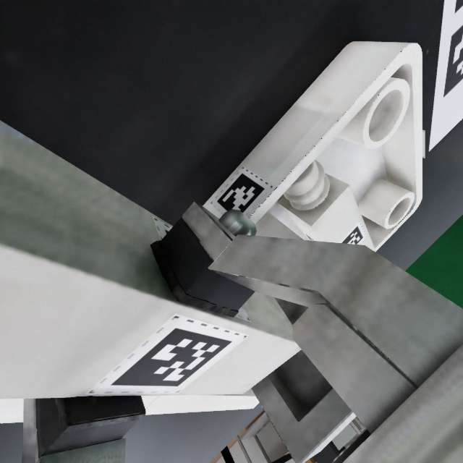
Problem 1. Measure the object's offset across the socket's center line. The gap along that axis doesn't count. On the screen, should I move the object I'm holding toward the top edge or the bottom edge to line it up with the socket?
bottom

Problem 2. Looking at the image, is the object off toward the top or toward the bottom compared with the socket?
It's off toward the top of the image.

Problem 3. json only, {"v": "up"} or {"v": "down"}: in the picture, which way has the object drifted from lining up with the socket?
{"v": "up"}

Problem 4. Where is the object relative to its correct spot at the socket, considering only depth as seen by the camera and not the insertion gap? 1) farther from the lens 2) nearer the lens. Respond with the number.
1

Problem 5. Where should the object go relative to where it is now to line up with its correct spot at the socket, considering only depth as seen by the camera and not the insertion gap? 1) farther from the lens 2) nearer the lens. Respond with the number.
2

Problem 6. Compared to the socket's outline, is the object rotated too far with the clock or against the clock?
with

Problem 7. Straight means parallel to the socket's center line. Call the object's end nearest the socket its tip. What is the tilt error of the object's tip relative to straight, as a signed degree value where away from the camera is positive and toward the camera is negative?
-2°

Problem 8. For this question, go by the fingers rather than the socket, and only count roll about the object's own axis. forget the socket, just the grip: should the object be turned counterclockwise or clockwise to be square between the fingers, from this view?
counterclockwise
